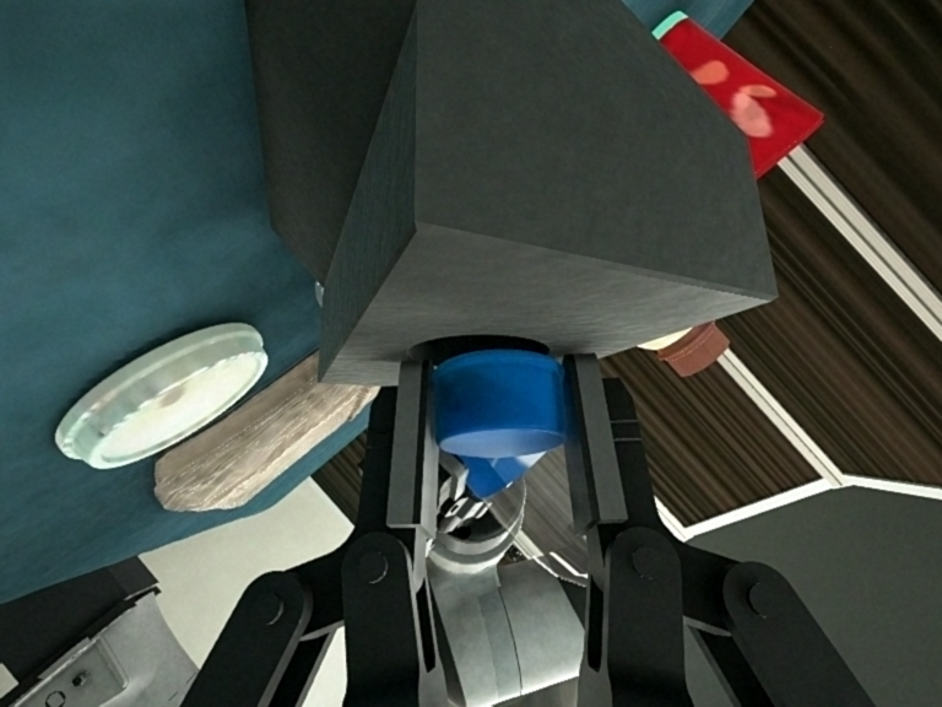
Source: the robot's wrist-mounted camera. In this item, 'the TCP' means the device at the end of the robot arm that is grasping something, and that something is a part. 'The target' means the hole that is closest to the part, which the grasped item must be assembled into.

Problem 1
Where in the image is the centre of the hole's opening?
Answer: [478, 354]

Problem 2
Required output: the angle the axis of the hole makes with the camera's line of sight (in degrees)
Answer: 76 degrees

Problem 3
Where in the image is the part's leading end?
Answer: [498, 374]

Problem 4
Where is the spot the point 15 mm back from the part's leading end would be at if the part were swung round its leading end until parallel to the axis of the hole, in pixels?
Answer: [500, 436]

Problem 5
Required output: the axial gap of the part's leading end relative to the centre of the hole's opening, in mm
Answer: 4.8 mm

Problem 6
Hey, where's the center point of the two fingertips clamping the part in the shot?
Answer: [499, 396]

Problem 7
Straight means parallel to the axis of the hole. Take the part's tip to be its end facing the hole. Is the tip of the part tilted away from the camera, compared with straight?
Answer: Yes

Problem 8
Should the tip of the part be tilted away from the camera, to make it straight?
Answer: No

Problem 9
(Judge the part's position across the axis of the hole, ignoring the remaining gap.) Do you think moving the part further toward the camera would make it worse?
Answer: No

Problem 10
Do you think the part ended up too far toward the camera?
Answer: No

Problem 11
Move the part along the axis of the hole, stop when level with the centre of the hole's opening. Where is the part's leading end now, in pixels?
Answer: [497, 355]

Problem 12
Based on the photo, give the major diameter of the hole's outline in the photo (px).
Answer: 141 px

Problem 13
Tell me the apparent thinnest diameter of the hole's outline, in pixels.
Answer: 35 px

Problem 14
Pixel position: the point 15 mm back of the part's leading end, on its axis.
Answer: [500, 434]
